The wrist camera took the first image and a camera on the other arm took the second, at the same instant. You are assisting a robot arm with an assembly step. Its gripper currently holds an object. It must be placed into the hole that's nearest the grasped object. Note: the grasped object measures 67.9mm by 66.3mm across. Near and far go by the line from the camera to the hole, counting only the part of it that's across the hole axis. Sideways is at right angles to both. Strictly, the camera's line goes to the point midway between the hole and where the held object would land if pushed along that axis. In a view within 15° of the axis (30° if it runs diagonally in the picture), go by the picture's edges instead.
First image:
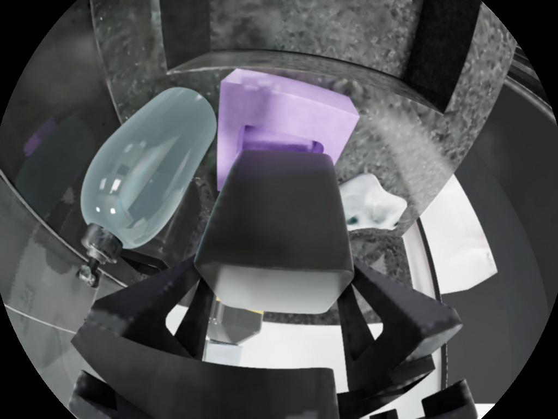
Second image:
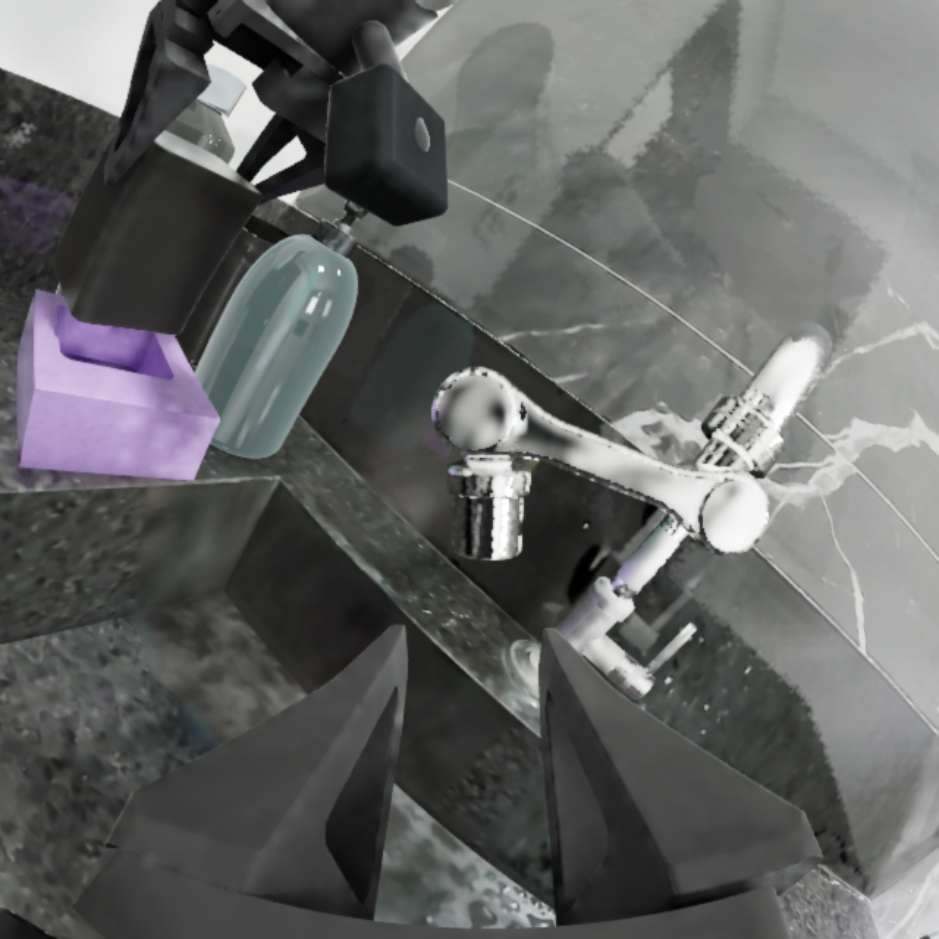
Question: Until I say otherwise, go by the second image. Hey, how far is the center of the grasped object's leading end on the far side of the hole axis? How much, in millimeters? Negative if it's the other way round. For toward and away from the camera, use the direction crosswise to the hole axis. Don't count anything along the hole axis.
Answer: -3.5
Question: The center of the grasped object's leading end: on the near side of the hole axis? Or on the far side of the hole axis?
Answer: Near side
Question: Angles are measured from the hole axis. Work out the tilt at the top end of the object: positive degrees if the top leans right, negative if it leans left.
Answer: +2°
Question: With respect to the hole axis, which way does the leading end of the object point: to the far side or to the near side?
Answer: Far side
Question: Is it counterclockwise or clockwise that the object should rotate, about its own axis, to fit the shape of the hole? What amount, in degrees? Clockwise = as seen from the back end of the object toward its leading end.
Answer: 13 degrees clockwise
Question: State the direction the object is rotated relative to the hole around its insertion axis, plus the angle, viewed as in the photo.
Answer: counterclockwise, 13°
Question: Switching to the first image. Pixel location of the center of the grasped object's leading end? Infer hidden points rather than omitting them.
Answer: (283, 187)
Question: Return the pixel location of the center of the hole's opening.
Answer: (274, 165)
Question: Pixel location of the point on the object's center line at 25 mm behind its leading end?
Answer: (281, 211)
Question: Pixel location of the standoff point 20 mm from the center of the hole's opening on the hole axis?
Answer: (272, 181)
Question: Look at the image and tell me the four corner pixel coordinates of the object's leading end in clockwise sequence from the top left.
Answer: (235, 149), (334, 154), (320, 218), (245, 214)
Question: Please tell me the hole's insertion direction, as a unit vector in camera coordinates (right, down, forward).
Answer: [0.09, -0.79, 0.61]
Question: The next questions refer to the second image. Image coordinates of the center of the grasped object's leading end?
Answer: (114, 296)
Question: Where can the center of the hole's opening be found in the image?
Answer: (112, 340)
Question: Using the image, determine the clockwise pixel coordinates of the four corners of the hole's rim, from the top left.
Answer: (56, 303), (152, 328), (177, 381), (60, 357)
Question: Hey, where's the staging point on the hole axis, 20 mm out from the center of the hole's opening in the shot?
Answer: (125, 308)
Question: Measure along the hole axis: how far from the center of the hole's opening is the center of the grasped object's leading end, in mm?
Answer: 25.2 mm
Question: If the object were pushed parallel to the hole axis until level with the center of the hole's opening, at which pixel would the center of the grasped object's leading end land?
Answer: (98, 337)
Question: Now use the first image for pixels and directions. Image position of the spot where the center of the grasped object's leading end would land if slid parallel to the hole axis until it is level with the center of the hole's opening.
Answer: (285, 166)
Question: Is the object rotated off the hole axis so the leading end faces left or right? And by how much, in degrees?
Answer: 0 degrees
